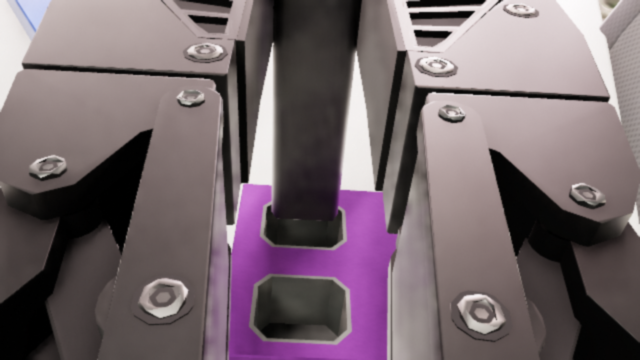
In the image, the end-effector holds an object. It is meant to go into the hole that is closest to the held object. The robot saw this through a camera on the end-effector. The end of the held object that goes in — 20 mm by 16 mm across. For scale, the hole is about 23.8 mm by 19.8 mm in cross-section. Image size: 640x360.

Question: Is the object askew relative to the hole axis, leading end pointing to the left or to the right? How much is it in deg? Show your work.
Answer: Leading end at [304, 209]
50 mm back along its center line: [313, 63]
If it were straight, that would be at [316, 64]
The difference has a component of 3.4 px to the left
At about 3.92 px/mm, that's 3.4 / 3.92 = 0.9 mm
Its tail end leans asin(0.9 / 50) = 1° that way, so its leading end points to the right
Answer: Right, 1°
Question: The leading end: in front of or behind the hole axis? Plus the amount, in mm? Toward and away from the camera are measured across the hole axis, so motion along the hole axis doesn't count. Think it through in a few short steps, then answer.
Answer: Leading end at [304, 209], hole at [304, 222]
Gap along the axis ≈ 1.5 mm
Pushed straight in, it lands at [304, 212]
Its miss has a component of 10.3 px away from the viewer
Scale that way ≈ 2.2 px/mm
Offset = 10.3 / 2.2 = 4.7 mm
Answer: Behind, 4.7 mm
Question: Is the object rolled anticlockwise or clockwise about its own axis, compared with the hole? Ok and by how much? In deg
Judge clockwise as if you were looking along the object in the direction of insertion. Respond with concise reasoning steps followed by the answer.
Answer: Across its leading end, its midline runs from [277, 207] to [331, 210]
Matched to the hole, that would run from [277, 207] to [331, 210]
So it's rolled about 0°
Answer: 0°
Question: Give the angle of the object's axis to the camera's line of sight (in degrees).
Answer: 48°
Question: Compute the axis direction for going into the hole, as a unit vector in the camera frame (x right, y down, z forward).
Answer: [-0.08, 0.77, 0.63]
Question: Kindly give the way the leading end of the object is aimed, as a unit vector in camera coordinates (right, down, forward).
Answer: [-0.06, 0.78, 0.63]
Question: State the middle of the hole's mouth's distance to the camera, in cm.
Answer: 16.7 cm
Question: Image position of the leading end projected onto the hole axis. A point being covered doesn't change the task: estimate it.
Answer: [304, 219]
